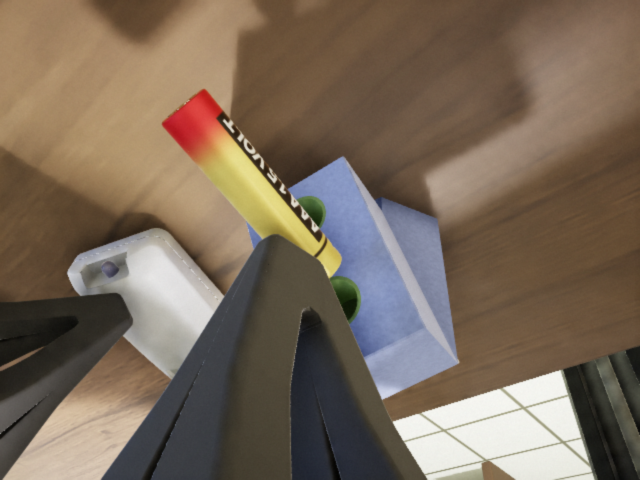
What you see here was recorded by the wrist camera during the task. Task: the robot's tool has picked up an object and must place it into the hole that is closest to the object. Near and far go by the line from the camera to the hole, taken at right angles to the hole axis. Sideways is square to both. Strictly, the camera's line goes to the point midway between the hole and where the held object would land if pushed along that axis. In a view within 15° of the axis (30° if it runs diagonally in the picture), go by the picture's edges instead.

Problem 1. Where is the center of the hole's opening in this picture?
(333, 303)
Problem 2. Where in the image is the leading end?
(325, 273)
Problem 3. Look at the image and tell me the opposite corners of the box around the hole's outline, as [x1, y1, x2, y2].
[310, 279, 357, 327]
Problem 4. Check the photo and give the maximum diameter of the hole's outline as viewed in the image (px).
51
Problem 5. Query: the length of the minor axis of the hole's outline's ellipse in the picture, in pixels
43
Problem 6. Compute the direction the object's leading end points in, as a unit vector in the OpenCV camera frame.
[0.59, 0.71, 0.39]
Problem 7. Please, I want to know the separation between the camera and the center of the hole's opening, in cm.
11.2 cm
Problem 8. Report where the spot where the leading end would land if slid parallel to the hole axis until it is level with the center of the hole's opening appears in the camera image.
(340, 287)
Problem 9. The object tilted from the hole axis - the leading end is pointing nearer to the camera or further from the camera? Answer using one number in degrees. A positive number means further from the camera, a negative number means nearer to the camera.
-29
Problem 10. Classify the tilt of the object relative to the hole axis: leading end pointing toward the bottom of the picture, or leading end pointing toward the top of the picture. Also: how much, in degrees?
8 deg down
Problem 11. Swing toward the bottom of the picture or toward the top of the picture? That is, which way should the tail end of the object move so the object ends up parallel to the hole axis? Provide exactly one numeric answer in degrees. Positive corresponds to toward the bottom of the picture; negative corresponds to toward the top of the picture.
8
